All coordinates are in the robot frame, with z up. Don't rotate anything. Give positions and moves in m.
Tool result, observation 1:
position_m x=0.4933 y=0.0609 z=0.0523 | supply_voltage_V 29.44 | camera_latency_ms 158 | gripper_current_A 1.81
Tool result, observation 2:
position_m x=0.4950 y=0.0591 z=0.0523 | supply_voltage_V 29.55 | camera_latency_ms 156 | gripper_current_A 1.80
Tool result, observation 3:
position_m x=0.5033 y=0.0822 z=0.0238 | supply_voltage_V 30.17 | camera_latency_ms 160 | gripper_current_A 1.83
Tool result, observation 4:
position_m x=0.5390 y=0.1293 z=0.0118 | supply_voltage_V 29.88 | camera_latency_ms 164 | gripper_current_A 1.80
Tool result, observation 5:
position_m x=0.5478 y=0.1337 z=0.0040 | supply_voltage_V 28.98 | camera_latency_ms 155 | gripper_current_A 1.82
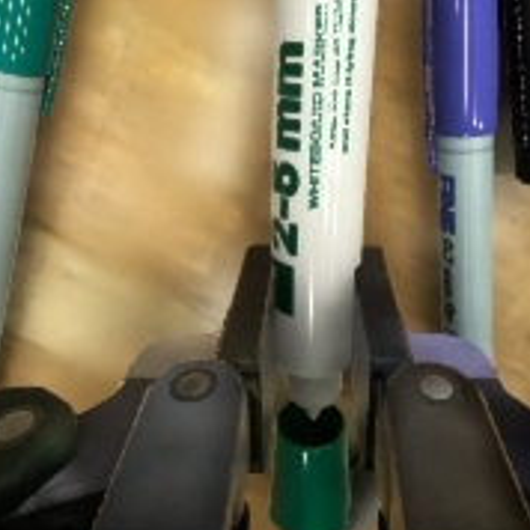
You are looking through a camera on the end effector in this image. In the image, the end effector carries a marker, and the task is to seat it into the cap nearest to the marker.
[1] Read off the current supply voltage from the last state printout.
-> 28.98 V

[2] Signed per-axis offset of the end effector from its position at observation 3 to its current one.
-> x=0.0445 y=0.0515 z=-0.0198

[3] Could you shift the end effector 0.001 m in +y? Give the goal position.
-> x=0.5478 y=0.1347 z=0.0040
